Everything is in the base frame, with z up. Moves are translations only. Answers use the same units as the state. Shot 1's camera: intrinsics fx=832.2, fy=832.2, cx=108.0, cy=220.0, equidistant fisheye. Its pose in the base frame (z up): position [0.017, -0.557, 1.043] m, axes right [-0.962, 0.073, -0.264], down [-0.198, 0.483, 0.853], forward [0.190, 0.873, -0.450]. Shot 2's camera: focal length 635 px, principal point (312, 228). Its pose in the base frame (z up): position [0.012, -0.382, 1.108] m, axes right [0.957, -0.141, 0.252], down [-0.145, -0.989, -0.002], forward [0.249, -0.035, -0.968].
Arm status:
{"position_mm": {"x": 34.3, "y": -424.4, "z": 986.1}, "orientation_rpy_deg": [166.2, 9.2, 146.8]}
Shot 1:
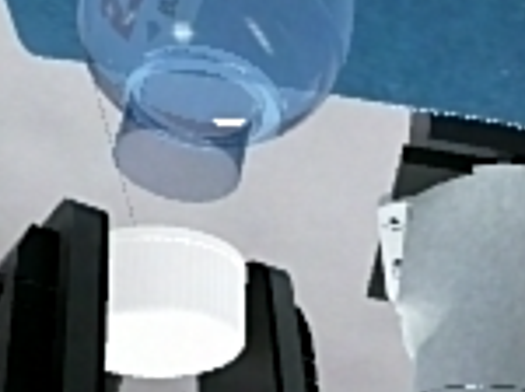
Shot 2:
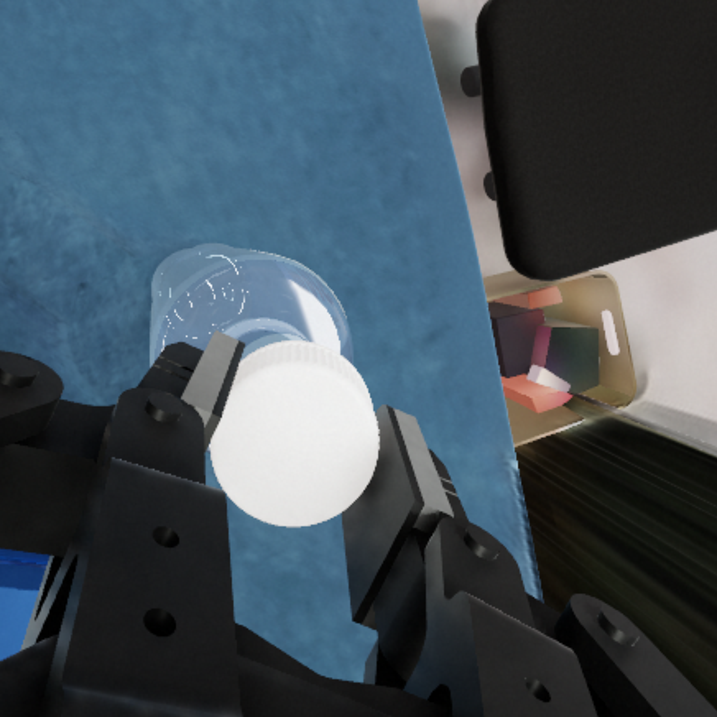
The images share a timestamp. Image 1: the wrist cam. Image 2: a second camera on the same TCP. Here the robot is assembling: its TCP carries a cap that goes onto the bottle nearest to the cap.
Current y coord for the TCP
-424.4

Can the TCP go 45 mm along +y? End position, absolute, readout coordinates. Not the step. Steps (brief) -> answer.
Now at {"x": 34.3, "y": -424.4, "z": 986.1}
Move by {"x": 0.0, "y": 45.0, "z": 0.0}
x: 34.3 + 0.0 = 34.3
y: -424.4 + 45.0 = -379.4
z: 986.1 + 0.0 = 986.1
Final answer: {"x": 34.3, "y": -379.4, "z": 986.1}

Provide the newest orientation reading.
[166.2, 9.2, 146.8]

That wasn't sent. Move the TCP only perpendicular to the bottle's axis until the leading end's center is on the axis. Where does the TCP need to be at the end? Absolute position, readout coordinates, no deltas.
{"x": 33.8, "y": -424.7, "z": 986.1}
